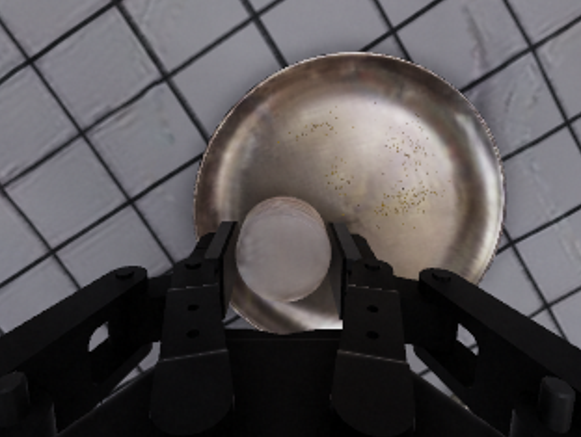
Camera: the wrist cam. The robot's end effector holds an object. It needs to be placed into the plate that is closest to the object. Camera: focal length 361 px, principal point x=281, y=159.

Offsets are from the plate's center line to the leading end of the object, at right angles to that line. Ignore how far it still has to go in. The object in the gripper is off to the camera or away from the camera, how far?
Away from the camera, 2.0 mm.

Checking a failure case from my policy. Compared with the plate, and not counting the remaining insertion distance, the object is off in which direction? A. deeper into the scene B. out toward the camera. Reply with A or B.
A

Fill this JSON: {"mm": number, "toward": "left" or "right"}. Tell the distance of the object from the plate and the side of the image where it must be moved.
{"mm": 32.1, "toward": "right"}

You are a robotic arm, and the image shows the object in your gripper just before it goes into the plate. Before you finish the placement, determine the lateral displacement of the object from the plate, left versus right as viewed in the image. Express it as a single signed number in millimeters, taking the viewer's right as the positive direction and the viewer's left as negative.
-32.1 mm
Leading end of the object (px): x=283, y=238
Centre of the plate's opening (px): x=351, y=213
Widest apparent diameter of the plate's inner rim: 304 px
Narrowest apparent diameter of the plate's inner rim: 288 px
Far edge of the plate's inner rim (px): x=387, y=345
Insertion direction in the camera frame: [0.01, -0.15, 0.99]
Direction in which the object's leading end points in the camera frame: [0.01, -0.19, 0.98]
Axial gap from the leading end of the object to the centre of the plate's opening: 3.2 mm
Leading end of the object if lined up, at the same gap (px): x=353, y=215
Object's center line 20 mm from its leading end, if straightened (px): x=283, y=257
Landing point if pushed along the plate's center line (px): x=283, y=236
